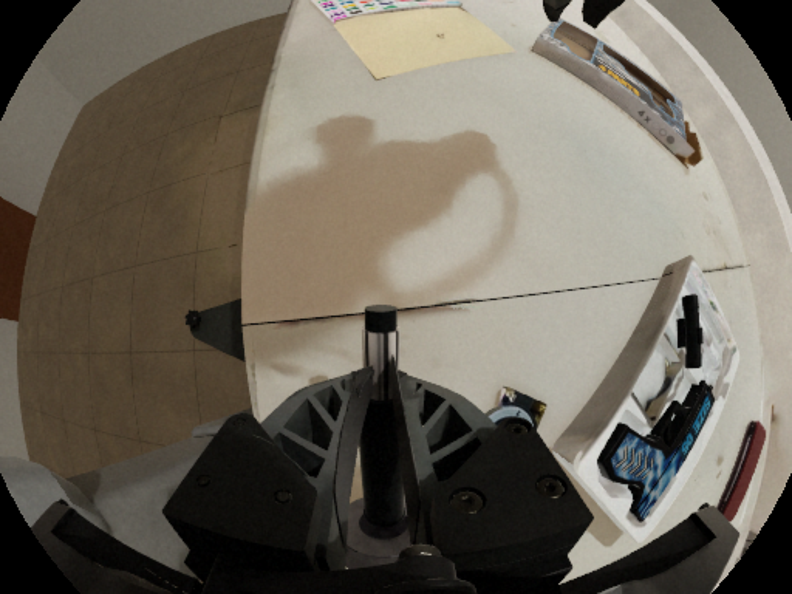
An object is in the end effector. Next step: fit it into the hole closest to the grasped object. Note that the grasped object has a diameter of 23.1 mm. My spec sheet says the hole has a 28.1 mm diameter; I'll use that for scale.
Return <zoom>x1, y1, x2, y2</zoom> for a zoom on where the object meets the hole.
<zoom>280, 370, 490, 580</zoom>
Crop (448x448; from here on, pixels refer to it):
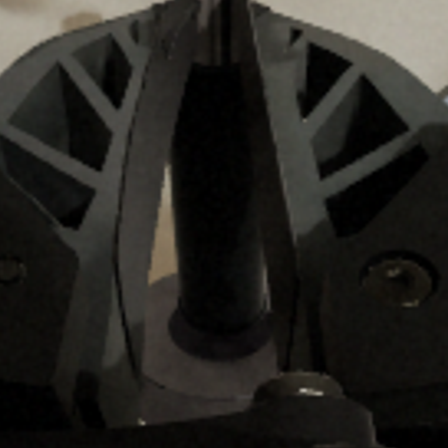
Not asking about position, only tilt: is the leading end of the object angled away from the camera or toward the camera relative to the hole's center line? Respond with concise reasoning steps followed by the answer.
If it were straight, the object would be seen about 46° from end-on
It's seen about 38° from end-on
Its back end leans 46 - 38 = 8° toward the camera, so its leading end points away from the camera
Answer: away
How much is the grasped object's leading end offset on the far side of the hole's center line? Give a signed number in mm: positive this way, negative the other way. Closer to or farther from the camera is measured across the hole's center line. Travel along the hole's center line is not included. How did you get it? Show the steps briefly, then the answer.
Leading end at (222, 303), hole at (220, 324)
Gap along the axis ≈ 8.0 mm
Pushed straight in, it lands at (223, 322)
Its miss has a component of 1.9 px away from the camera
Scale that way ≈ 2.47 px/mm
Offset = 1.9 / 2.47 = 0.8 mm
Answer: +0.8
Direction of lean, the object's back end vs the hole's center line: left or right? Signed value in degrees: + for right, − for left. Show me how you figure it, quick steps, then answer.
Leading end at (222, 303)
50 mm back along its center line: (218, 166)
If it were straight, that would be at (216, 150)
The difference has a component of 2.0 px right
At about 4.49 px/mm, that's 2.0 / 4.49 = 0.4 mm
Its back end leans asin(0.4 / 50) = 0° that way
Answer: 0
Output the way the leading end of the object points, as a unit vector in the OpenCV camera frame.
[0.00, 0.98, 0.18]
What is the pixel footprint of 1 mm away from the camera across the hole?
2.5
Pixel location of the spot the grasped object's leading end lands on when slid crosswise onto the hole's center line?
(219, 305)
